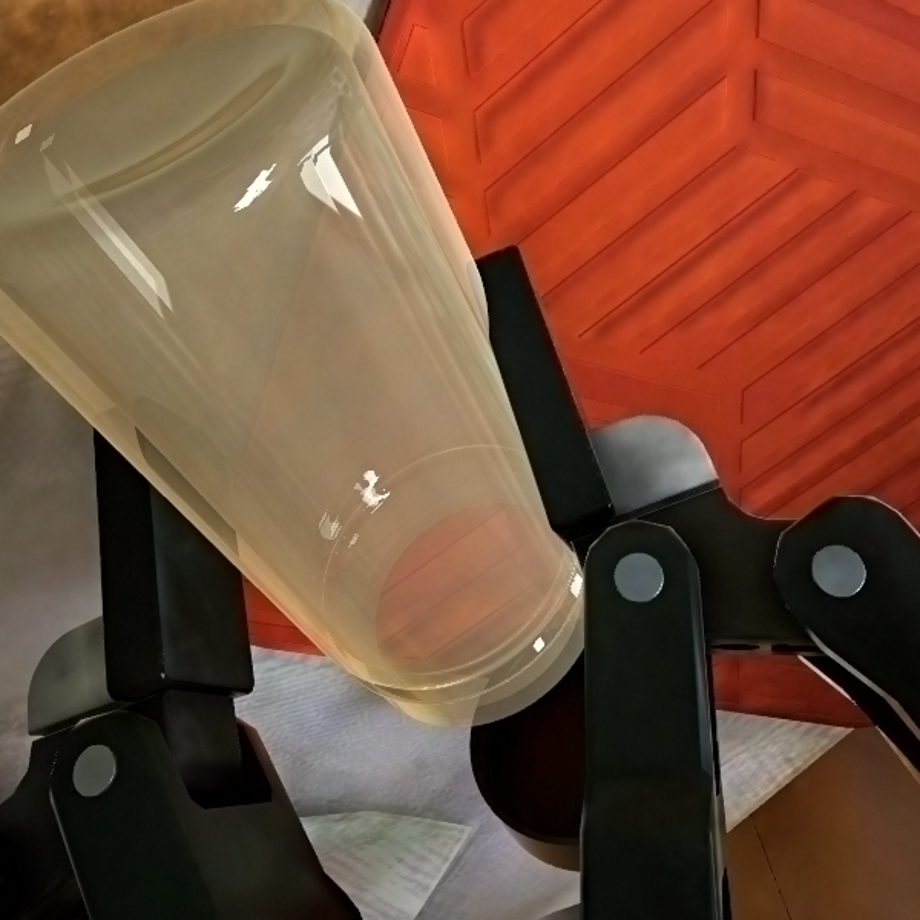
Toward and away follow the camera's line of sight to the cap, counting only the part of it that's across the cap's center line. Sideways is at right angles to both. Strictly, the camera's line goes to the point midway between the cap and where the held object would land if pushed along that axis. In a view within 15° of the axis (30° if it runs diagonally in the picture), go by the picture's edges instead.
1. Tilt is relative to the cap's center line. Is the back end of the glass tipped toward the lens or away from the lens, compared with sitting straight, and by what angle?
Toward the lens, 10°
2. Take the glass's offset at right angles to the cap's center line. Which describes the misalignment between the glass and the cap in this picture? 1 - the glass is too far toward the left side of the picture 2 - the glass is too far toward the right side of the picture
1
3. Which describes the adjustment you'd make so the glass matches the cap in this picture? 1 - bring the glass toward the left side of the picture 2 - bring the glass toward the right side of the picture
2
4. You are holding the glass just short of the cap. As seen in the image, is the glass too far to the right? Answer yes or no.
No
